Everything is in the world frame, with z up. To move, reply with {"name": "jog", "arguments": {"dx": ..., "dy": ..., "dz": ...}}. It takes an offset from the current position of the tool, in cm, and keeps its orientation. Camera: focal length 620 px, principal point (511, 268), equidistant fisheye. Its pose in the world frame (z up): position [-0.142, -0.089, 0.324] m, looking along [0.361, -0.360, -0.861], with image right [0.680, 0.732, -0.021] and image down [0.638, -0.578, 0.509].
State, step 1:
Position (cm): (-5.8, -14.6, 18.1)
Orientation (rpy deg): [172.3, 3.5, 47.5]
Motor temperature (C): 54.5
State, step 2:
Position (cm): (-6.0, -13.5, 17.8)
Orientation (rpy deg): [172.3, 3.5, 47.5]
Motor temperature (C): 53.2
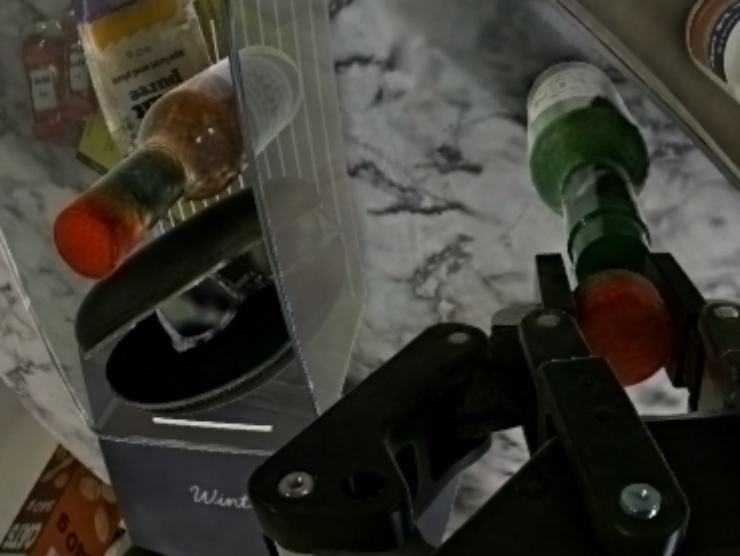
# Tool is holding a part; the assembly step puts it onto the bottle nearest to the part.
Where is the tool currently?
(-6.0, -13.5, 17.8)
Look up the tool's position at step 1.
(-5.8, -14.6, 18.1)
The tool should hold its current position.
{"name": "jog", "arguments": {"dx": 0.0, "dy": 0.0, "dz": 0.0}}
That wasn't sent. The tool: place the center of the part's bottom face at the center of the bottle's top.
{"name": "jog", "arguments": {"dx": 0.1, "dy": 0.3, "dz": -2.0}}
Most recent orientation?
[172.3, 3.5, 47.5]
